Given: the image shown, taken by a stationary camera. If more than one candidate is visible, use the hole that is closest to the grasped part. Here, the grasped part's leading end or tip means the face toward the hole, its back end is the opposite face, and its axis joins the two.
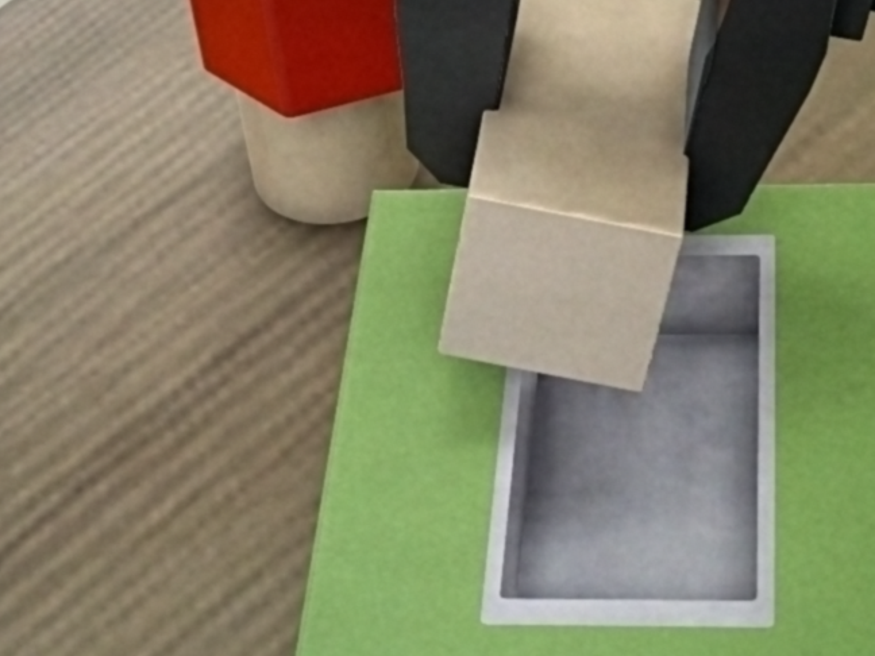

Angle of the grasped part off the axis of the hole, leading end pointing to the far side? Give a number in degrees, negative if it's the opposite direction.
-5.3
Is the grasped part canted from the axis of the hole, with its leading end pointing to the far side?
no
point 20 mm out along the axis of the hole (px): (630, 318)
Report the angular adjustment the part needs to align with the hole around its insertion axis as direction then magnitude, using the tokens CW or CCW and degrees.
CCW 1.6
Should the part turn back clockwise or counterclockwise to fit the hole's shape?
counterclockwise
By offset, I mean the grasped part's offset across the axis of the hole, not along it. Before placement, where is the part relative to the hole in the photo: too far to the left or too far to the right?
It's too far to the left.
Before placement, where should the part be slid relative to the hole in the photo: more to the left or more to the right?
It should be slid more to the right.
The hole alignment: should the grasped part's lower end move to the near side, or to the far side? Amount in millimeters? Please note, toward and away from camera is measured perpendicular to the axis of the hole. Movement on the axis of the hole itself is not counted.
28 mm to the near side
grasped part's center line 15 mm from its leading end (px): (575, 164)
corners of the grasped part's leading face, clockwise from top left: (482, 112), (664, 146), (642, 394), (436, 355)
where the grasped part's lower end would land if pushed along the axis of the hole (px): (562, 291)
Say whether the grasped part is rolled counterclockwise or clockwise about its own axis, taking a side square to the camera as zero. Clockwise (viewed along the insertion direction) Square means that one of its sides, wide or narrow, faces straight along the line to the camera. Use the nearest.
counterclockwise
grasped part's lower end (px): (557, 244)
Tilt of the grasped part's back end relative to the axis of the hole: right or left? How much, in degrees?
14.4 degrees right
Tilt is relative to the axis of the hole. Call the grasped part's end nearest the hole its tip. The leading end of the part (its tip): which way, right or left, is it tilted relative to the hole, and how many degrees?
Left, 14.4°
